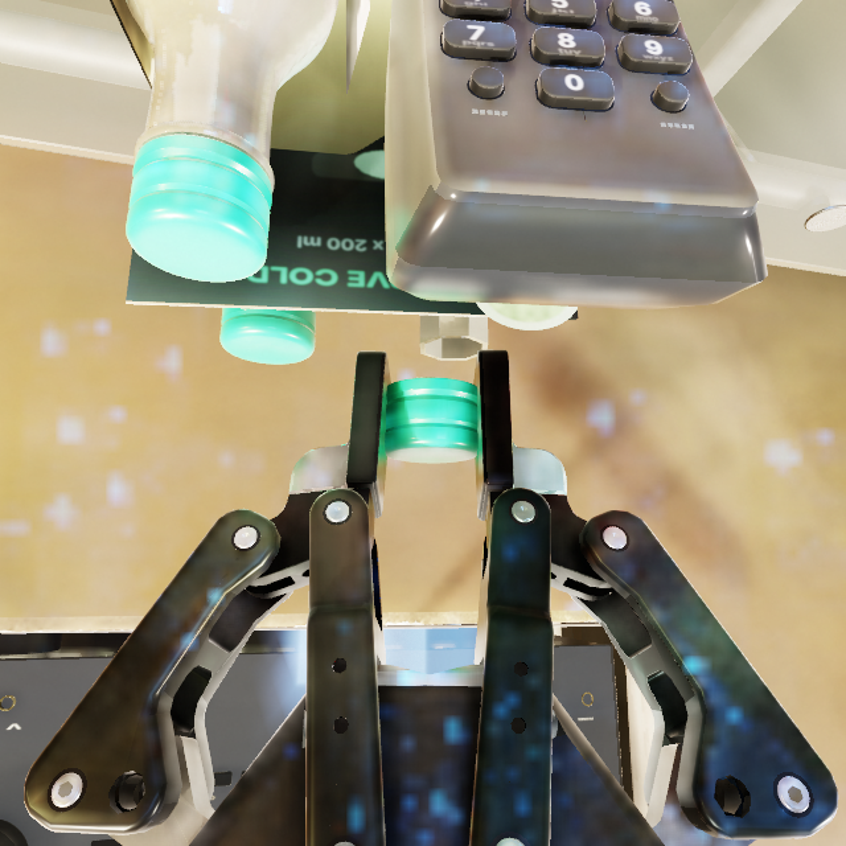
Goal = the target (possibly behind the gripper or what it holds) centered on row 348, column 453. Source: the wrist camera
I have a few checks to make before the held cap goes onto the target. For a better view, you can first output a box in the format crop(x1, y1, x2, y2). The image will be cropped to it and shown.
crop(300, 250, 550, 500)
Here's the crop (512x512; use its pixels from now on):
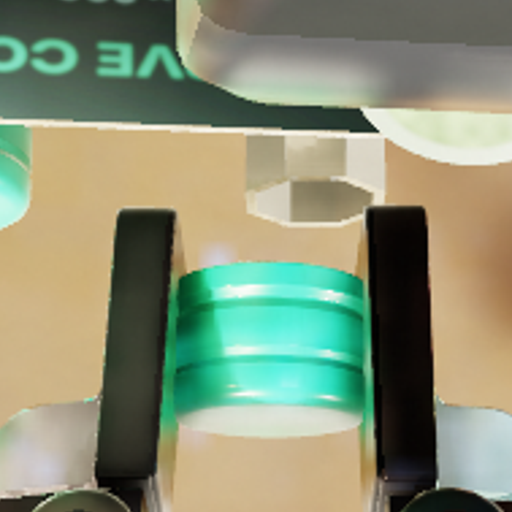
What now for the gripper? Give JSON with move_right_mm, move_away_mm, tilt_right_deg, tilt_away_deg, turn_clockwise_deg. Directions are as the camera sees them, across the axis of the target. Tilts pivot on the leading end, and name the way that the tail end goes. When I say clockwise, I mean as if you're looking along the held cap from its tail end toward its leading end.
{"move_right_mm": 6.0, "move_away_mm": 12.4, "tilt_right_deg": 0, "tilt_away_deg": -1, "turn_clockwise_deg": 0}
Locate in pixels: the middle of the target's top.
[314, 202]
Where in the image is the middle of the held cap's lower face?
[269, 291]
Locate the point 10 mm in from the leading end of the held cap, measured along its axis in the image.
[269, 368]
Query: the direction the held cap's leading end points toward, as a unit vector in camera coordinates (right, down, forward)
[0.01, -0.97, 0.24]
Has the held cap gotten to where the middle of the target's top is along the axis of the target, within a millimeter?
no
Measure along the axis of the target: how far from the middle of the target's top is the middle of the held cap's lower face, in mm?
16.6 mm
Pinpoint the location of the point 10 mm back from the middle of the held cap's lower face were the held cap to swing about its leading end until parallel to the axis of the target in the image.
[269, 368]
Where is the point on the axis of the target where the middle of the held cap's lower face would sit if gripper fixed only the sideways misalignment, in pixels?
[315, 318]
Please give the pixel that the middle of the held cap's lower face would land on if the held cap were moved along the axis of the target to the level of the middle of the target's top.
[270, 167]
